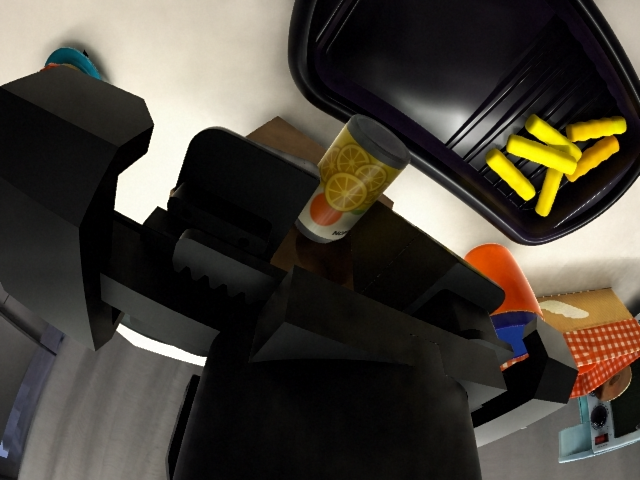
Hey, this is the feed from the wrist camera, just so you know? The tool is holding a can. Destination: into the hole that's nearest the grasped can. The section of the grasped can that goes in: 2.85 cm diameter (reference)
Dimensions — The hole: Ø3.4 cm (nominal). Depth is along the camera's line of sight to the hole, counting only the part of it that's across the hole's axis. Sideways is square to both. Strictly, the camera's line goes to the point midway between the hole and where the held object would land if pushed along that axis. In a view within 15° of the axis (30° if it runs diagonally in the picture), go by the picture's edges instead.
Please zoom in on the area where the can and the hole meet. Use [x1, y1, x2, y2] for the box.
[210, 110, 450, 350]
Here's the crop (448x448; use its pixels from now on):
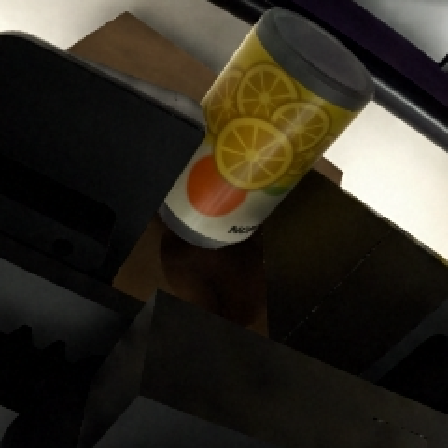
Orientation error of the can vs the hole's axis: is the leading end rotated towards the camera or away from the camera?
towards
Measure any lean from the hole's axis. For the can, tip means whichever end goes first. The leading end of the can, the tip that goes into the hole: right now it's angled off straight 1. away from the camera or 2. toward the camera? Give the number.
2
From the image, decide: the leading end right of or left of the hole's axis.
left
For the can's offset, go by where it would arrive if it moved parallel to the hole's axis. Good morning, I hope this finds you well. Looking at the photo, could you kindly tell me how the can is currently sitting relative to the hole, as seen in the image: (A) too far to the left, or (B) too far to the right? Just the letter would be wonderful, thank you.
A
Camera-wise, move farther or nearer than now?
Nearer
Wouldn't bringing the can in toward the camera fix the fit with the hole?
Yes
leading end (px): (195, 211)
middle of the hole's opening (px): (219, 267)
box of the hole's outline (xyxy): [159, 213, 273, 327]
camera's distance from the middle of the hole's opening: 14.4 cm
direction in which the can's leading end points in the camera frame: [-0.50, 0.59, 0.63]
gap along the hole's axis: 7 mm
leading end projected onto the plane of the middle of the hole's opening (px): (182, 227)
